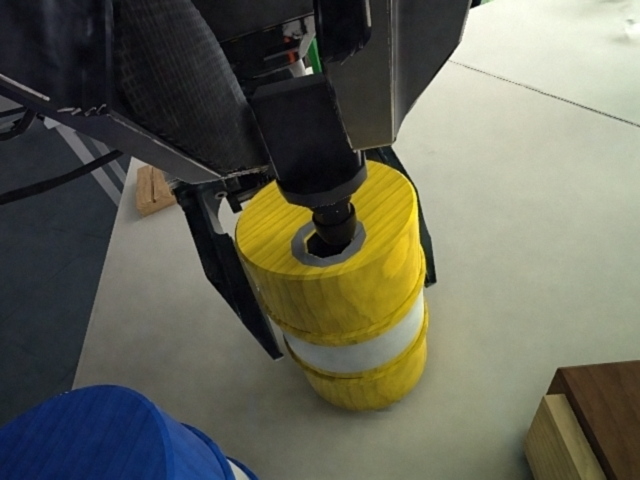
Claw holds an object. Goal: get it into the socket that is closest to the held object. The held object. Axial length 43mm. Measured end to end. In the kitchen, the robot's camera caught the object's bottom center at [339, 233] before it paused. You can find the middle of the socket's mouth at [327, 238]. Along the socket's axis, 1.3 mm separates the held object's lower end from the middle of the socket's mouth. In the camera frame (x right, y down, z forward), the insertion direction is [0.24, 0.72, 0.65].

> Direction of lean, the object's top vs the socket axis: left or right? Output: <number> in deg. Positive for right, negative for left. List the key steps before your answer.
Bottom at [339, 233]
30 mm back along its center line: [312, 139]
If it were straight, that would be at [312, 138]
The difference has a component of 1.3 px left
At about 4.37 px/mm, that's 1.3 / 4.37 = 0.3 mm
Its top leans asin(0.3 / 30) = 1° that way, so its bottom points right
Answer: -1

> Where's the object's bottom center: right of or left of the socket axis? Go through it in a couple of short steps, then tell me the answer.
Bottom at [339, 233], socket at [327, 238]
Gap along the axis ≈ 1.3 mm
Pushed straight in, it lands at [340, 237]
Its miss has a component of 12.3 px right
Scale that way ≈ 3.46 px/mm
Offset = 12.3 / 3.46 = 3.6 mm
Answer: Right

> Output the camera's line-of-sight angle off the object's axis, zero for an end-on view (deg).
48

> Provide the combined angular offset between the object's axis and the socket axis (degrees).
1
